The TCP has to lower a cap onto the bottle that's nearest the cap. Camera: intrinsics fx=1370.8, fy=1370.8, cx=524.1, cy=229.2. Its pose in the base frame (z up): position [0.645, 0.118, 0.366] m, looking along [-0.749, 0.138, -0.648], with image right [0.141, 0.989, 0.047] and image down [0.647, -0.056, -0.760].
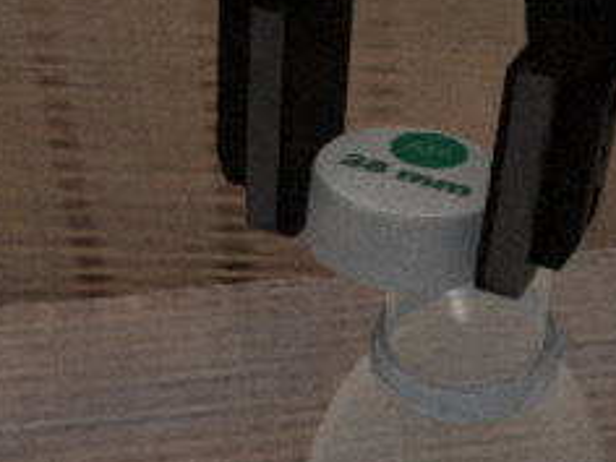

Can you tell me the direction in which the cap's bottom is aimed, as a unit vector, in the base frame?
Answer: [0.17, -0.11, -0.98]

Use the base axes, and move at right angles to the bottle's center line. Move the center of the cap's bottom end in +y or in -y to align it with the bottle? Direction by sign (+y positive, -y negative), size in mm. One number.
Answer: 10

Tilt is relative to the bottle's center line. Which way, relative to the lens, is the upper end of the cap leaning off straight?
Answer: Away from the lens

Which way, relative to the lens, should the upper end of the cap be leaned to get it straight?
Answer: Toward the lens

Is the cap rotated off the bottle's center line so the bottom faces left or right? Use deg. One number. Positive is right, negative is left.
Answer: -5.5

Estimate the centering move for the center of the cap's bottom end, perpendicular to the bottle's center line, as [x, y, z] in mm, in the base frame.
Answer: [3.2, 9.9, 0.0]

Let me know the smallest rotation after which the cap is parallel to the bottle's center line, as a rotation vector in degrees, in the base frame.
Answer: [7, 10, 0]

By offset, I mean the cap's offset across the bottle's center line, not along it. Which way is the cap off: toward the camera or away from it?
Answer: Away from the camera, 2 mm.

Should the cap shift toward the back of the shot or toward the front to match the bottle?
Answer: Toward the front
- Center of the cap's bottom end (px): x=404, y=241
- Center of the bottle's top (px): x=469, y=273
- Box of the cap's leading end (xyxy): [304, 193, 501, 295]
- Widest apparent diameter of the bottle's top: 164 px
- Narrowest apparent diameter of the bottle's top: 110 px
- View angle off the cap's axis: 59.5 deg
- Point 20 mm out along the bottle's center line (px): x=471, y=174
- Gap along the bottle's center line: 5 mm
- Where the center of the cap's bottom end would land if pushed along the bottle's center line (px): x=404, y=263
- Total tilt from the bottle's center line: 11.8 deg
